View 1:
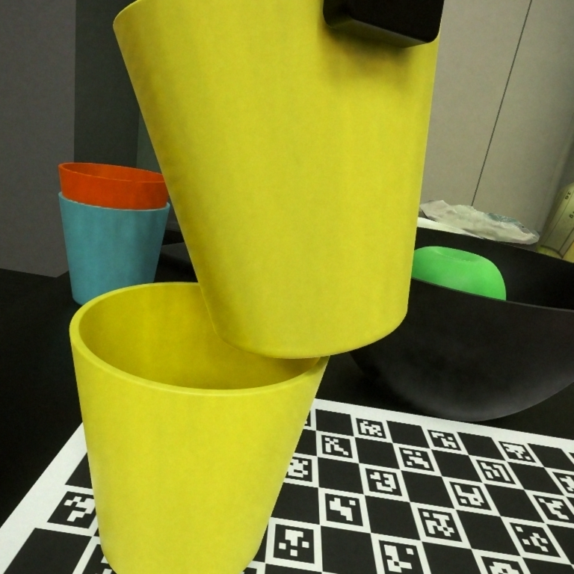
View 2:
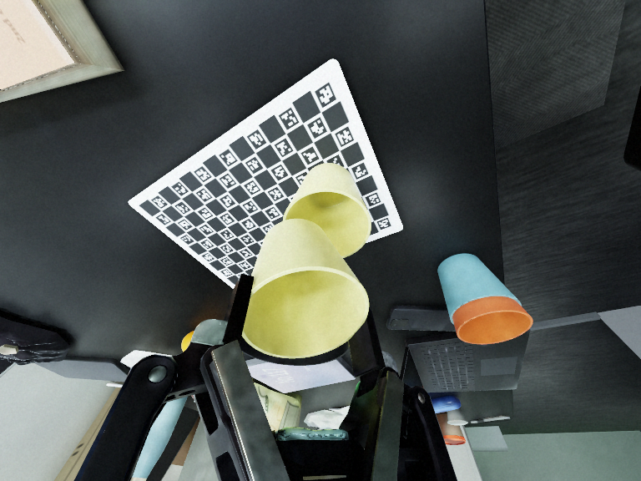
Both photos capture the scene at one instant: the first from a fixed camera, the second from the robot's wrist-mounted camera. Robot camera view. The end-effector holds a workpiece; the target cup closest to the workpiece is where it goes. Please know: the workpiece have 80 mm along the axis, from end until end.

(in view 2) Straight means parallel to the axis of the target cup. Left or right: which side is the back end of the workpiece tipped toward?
Right

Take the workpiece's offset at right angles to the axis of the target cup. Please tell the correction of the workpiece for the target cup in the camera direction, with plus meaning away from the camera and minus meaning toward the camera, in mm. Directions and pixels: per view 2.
-17.4 mm

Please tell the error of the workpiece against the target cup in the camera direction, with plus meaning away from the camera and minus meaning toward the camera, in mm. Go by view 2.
+17.4 mm

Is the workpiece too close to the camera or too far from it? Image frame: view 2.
Too far

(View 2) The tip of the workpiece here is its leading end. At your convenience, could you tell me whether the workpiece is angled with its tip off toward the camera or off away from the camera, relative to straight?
Away

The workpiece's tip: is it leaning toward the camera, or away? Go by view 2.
away

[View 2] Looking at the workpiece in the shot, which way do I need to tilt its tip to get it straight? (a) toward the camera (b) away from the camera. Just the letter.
a

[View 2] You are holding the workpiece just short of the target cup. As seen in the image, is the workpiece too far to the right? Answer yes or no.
No
